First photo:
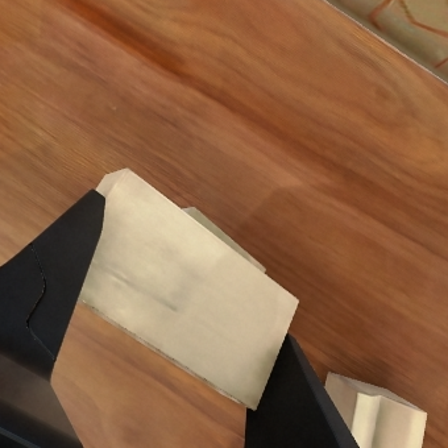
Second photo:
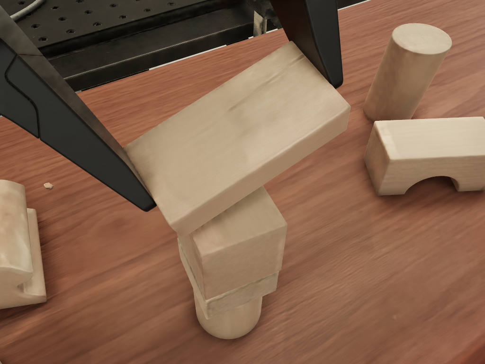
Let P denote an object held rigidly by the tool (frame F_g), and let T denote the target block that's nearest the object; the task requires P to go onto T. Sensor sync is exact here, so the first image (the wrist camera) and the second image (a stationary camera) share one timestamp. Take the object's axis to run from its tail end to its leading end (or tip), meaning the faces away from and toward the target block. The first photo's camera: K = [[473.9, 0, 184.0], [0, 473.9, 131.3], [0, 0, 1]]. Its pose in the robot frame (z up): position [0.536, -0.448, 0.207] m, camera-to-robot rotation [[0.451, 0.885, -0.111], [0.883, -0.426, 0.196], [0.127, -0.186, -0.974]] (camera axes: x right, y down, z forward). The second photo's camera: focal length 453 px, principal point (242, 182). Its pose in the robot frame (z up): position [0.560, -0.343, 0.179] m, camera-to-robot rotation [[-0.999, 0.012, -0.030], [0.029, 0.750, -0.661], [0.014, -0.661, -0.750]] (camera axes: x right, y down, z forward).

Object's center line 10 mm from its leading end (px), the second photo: (236, 133)
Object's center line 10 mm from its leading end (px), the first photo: (184, 291)
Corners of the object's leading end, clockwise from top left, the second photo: (138, 165), (292, 66), (347, 129), (182, 238)

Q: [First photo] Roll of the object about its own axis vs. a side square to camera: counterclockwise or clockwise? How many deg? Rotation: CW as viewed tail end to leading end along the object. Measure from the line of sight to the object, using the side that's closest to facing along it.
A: Clockwise, 19°
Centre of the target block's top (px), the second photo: (227, 204)
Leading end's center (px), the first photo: (165, 286)
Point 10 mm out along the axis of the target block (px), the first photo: (204, 280)

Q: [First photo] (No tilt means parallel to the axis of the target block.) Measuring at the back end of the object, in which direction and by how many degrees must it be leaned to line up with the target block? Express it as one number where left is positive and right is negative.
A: +22°
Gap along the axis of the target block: 15 mm

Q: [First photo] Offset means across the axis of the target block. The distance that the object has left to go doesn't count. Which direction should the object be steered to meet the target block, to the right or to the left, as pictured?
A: It should be steered to the right.

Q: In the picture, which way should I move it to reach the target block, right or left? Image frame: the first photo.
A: right
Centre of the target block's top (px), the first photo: (199, 276)

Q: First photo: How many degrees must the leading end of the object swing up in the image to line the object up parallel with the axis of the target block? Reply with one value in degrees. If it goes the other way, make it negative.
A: 1

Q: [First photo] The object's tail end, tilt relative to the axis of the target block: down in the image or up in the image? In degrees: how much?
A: Up, 1°
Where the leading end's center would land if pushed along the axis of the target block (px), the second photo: (240, 180)
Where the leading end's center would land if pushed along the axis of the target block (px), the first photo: (160, 279)

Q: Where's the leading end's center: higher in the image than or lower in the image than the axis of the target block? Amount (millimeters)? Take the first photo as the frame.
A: Lower, 1 mm

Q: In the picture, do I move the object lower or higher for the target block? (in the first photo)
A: Move it higher in the picture.
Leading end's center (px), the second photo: (240, 148)

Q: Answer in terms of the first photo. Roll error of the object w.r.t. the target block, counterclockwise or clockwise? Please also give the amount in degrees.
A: Counterclockwise, 6°

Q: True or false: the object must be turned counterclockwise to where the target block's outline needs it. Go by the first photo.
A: False

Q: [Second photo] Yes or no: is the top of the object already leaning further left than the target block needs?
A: yes

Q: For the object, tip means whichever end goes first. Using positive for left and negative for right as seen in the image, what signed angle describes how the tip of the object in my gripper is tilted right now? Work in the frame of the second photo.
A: -9°
